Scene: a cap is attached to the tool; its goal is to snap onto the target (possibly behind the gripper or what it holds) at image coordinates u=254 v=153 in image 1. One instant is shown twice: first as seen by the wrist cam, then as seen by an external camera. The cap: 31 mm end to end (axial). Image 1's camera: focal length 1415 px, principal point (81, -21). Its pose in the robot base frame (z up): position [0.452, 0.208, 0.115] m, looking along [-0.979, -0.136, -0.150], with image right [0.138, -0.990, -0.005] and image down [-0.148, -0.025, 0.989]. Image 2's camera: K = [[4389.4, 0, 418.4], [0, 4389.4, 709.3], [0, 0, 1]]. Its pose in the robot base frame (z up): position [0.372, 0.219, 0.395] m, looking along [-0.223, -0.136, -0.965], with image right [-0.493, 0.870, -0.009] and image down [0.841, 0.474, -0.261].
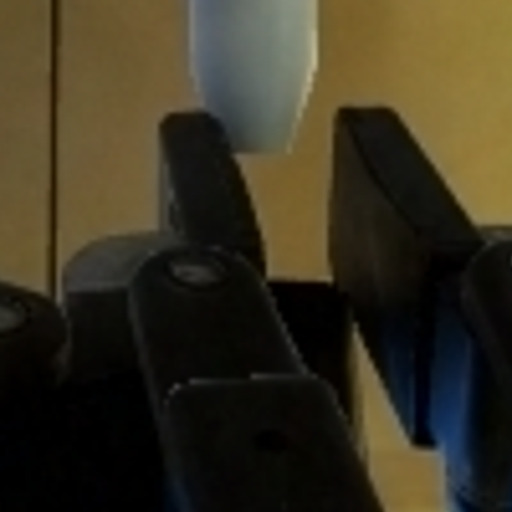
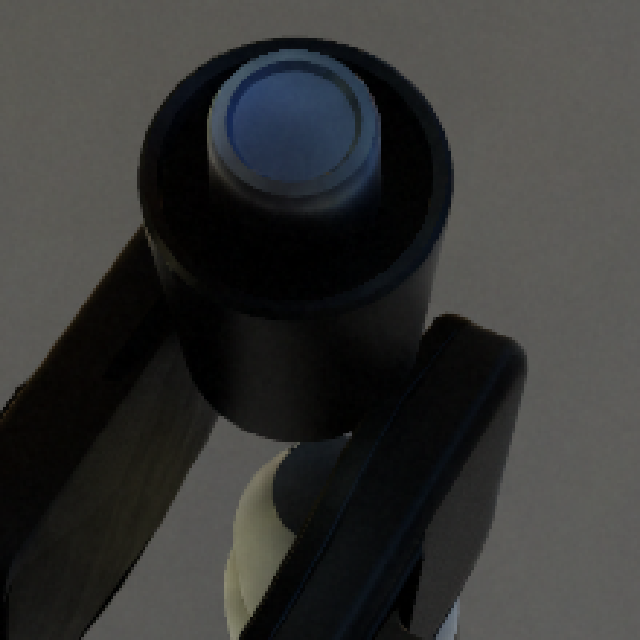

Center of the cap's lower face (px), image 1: (282, 288)
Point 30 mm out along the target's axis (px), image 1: (258, 429)
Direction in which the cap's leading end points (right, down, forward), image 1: [-0.01, -1.00, 0.07]
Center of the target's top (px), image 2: (331, 490)
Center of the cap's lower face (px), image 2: (300, 338)
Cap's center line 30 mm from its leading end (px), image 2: (293, 125)
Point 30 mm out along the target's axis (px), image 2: (317, 340)
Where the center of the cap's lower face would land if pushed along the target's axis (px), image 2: (308, 414)
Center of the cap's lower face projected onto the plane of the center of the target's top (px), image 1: (280, 155)

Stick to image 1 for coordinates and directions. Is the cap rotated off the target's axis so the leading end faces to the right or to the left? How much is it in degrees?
0°

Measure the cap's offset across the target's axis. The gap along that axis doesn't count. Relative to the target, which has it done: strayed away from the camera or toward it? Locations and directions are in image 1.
away

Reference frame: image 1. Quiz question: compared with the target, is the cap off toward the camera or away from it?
Away from it
